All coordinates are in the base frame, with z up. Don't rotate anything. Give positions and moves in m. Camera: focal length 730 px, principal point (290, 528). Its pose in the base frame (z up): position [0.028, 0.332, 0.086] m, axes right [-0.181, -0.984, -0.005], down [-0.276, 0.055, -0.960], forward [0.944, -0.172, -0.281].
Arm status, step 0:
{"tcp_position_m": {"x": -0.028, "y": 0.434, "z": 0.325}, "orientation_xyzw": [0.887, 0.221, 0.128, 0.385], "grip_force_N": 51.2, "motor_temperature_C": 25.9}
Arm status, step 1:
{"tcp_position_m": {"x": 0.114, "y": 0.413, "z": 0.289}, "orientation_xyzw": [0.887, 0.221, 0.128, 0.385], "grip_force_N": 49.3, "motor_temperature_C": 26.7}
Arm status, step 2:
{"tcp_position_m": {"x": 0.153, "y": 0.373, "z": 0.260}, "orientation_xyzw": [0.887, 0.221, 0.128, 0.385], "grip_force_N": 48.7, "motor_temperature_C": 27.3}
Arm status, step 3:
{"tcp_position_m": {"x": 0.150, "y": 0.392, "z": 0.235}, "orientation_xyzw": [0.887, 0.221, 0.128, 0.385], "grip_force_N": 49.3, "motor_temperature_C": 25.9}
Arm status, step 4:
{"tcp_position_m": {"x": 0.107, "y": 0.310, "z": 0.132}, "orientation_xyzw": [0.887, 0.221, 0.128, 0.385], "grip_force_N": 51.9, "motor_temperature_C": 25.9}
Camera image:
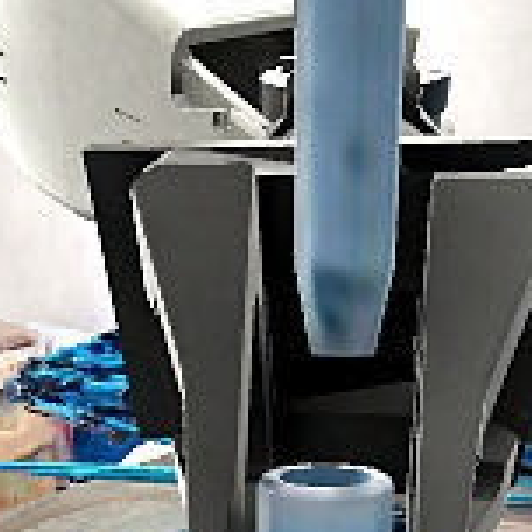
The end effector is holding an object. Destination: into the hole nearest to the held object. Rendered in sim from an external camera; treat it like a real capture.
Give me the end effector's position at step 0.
{"x": -0.028, "y": 0.434, "z": 0.325}
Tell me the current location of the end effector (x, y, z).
{"x": 0.107, "y": 0.310, "z": 0.132}
